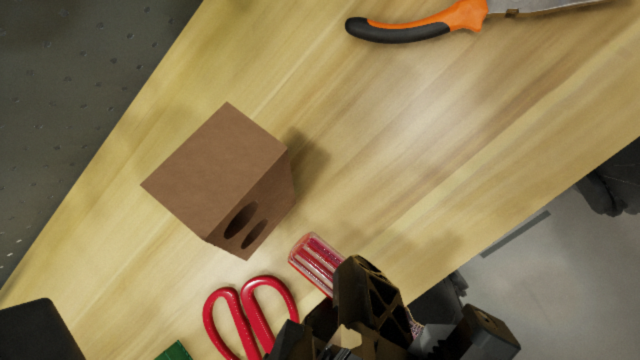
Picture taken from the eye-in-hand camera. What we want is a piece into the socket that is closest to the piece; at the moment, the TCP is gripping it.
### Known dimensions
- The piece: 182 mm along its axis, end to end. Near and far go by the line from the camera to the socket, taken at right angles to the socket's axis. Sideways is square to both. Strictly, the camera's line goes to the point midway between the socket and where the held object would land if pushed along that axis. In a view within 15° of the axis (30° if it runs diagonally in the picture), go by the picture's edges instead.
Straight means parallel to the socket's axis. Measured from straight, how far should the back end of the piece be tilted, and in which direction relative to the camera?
7°, away from the camera
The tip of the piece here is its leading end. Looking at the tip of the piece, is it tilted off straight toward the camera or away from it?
Away
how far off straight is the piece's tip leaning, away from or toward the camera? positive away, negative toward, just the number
+7°
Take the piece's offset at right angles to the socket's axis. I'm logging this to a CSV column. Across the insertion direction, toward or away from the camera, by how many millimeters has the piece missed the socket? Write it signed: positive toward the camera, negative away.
-3.9
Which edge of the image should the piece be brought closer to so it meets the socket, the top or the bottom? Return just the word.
bottom
